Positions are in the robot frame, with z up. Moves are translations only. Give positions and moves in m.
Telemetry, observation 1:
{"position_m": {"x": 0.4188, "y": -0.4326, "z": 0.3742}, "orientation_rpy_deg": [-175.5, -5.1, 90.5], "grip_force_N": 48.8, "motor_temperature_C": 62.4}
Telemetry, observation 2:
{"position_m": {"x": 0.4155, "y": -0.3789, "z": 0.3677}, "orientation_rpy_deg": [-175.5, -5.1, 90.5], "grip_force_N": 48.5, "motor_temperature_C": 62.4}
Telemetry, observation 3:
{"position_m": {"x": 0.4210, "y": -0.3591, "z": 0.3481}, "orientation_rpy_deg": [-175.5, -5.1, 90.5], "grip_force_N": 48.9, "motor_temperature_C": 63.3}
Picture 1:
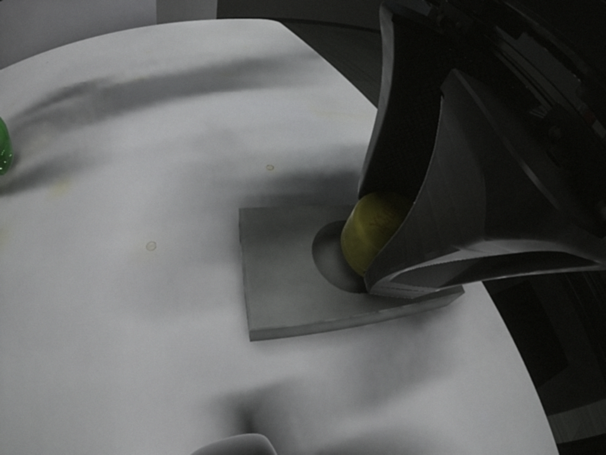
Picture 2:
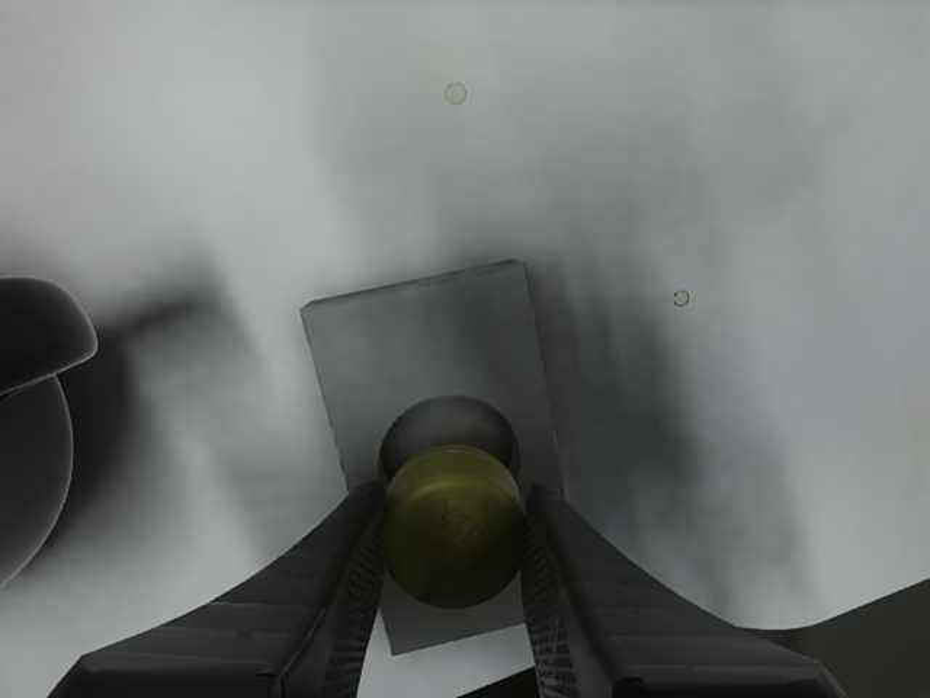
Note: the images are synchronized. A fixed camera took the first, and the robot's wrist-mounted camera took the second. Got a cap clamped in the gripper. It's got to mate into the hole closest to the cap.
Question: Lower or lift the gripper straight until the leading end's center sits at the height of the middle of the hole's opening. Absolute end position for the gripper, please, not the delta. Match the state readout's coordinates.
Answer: {"x": 0.4210, "y": -0.3591, "z": 0.3414}
